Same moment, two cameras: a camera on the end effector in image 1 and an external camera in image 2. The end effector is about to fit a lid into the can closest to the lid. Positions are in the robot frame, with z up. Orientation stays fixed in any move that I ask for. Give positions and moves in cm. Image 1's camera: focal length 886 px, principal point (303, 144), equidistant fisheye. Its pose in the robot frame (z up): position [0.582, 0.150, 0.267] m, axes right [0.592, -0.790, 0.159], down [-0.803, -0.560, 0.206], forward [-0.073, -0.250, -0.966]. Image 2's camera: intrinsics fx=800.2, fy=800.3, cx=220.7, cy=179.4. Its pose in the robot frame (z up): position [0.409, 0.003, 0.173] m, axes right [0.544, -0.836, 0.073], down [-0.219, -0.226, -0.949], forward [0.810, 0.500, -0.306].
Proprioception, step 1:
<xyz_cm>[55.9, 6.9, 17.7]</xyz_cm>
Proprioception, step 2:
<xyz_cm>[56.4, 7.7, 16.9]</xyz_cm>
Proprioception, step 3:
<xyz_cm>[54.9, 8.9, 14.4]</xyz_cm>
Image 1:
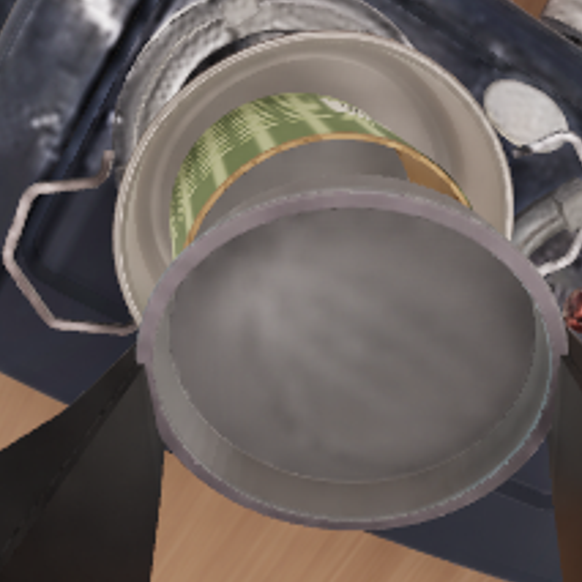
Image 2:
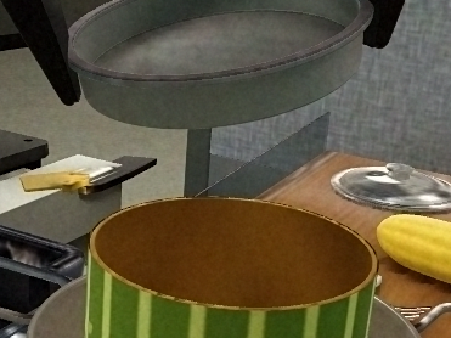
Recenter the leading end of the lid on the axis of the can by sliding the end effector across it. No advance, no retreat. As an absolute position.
[54.8, 8.2, 14.4]
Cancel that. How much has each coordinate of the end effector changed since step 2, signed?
[-1.5, 1.2, -2.5]
